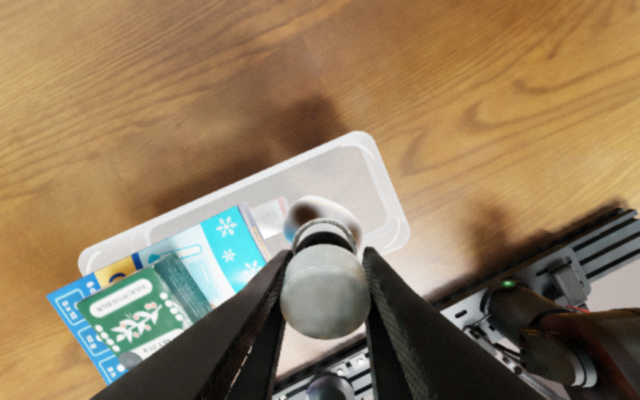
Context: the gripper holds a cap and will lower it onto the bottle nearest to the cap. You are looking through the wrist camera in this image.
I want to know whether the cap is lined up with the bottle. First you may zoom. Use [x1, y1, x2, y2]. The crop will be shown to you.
[250, 190, 400, 340]
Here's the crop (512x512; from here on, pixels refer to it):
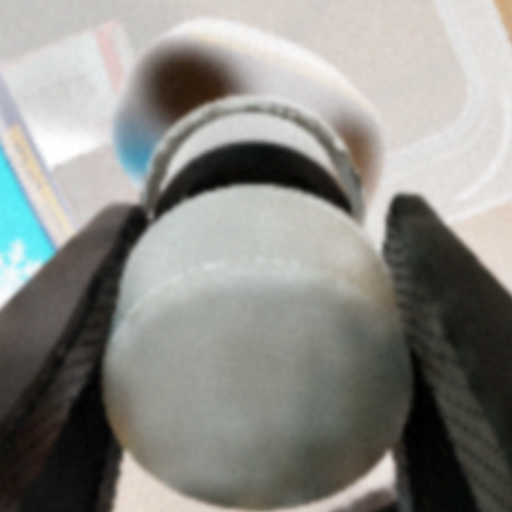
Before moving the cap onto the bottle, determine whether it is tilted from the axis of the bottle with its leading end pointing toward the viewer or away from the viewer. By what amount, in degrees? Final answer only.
toward, 13°
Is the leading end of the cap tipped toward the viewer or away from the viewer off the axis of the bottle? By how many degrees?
toward, 13°
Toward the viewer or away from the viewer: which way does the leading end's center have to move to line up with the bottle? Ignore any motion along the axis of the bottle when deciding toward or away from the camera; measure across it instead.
toward
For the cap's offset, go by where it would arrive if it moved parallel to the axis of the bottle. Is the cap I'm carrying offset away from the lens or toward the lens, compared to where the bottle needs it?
It's offset away from the lens.
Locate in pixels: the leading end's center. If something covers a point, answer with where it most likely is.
[256, 305]
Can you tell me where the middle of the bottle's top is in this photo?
[253, 245]
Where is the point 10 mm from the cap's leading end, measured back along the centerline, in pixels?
[256, 369]
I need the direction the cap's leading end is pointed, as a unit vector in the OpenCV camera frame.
[0.02, -0.31, 0.95]
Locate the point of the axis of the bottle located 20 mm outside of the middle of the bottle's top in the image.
[256, 321]
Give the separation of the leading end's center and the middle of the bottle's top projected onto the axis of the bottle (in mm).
4.1 mm
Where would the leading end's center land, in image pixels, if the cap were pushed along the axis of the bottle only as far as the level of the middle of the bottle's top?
[255, 290]
